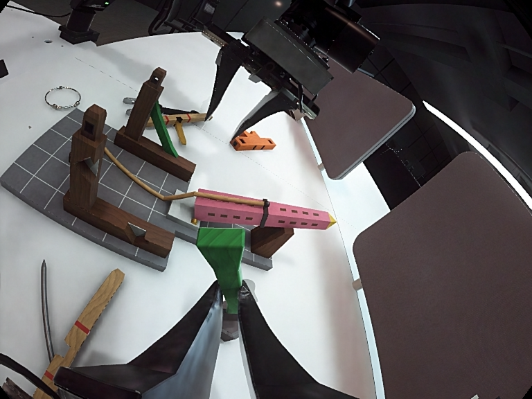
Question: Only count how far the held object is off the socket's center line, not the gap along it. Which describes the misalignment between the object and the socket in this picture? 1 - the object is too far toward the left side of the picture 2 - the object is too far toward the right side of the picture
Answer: 2

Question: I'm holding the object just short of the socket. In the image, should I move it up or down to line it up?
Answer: up
